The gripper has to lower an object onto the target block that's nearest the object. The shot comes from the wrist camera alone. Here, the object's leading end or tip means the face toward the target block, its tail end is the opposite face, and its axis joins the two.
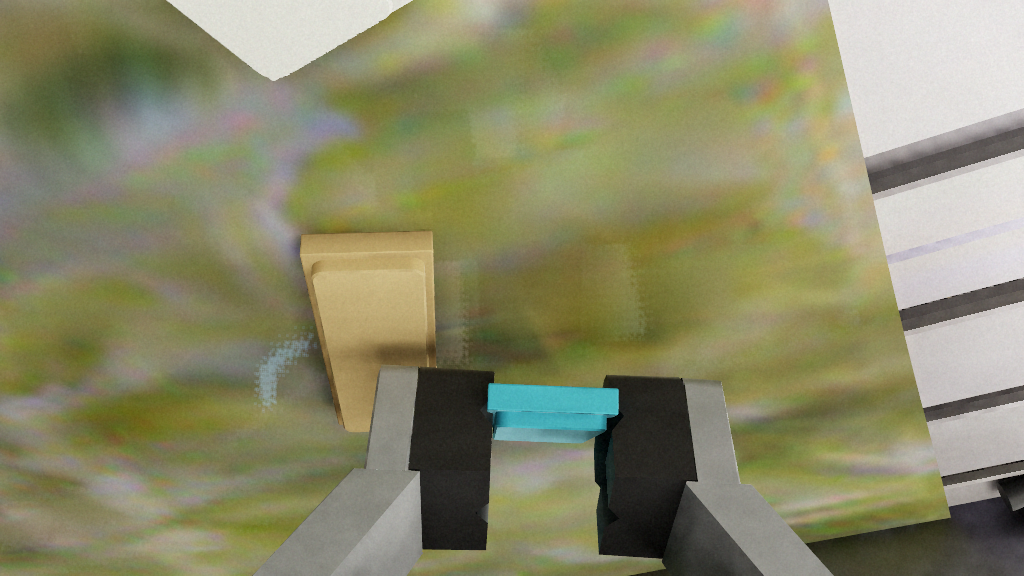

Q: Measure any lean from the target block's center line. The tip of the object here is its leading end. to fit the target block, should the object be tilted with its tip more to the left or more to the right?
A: left
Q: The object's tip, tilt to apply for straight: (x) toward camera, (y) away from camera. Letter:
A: y
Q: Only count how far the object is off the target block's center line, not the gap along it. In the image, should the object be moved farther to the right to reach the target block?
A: No
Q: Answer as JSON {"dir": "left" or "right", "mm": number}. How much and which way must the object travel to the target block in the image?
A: {"dir": "left", "mm": 22.5}
